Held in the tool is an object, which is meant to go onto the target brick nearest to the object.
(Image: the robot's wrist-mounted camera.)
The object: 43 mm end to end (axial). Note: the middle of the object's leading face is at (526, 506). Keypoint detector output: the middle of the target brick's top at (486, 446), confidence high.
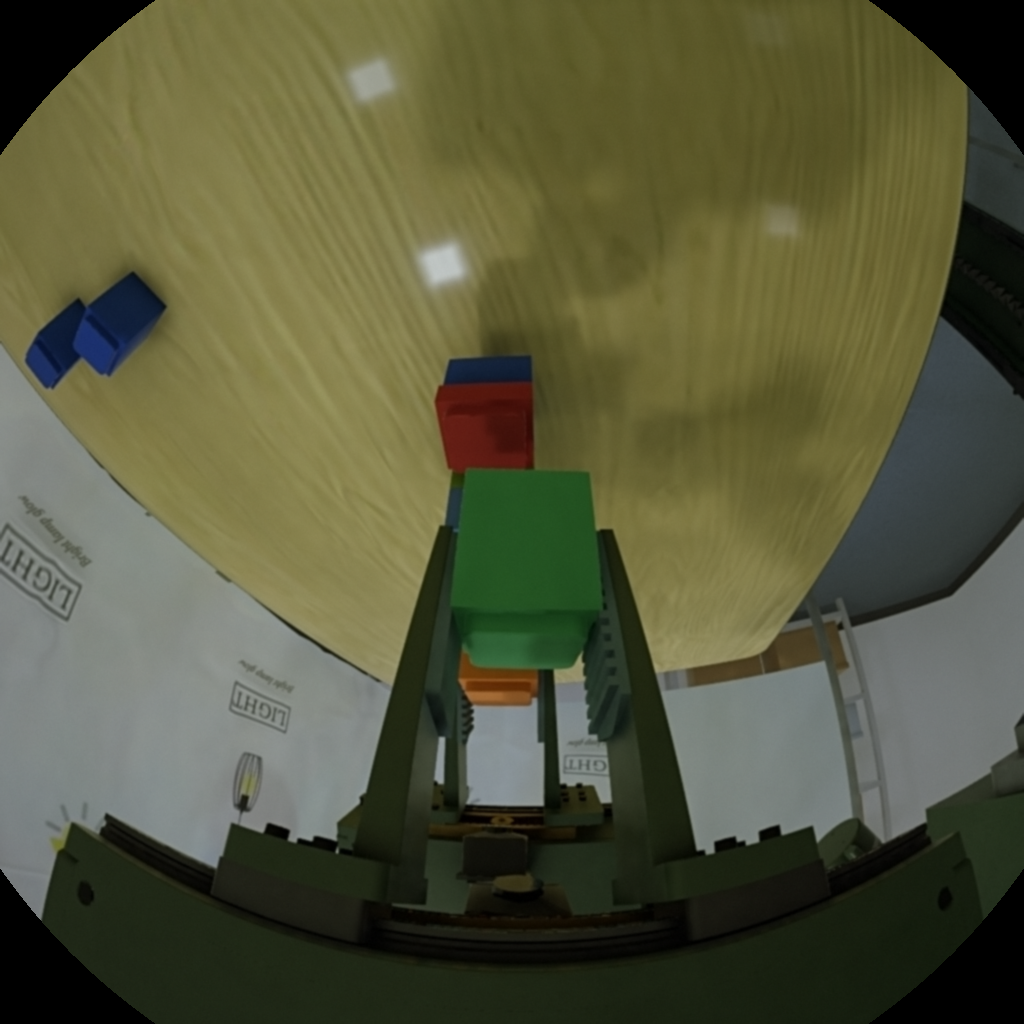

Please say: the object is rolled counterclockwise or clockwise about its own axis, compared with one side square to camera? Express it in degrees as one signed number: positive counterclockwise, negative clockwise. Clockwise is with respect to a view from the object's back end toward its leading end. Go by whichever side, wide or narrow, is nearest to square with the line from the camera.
-2
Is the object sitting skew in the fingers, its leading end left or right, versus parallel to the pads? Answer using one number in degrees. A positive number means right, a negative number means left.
0
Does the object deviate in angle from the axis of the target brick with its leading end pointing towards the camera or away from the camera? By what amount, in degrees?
towards, 2°
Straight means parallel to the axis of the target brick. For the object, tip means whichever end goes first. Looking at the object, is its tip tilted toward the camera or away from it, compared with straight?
toward
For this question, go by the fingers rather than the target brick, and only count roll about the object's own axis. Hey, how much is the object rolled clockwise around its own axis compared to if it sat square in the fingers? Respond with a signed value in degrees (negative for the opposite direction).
0
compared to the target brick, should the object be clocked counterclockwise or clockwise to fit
counterclockwise
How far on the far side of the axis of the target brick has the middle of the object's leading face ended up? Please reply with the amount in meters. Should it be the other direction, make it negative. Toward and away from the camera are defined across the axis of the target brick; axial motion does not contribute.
-0.004
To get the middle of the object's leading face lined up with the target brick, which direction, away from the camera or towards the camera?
away
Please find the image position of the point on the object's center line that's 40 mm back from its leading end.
(524, 641)
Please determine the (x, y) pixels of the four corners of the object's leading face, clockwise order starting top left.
(466, 467), (589, 471), (574, 538), (473, 536)
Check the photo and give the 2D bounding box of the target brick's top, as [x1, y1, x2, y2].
[440, 413, 526, 474]
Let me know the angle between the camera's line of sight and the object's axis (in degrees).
53°
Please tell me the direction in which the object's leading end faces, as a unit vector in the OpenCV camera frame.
[0.03, -0.80, 0.59]
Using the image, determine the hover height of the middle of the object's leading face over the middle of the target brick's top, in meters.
0.029 m
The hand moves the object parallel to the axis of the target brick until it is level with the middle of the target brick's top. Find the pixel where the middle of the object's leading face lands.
(525, 438)
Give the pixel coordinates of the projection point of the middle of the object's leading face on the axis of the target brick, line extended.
(480, 513)
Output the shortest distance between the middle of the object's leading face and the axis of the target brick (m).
0.014 m
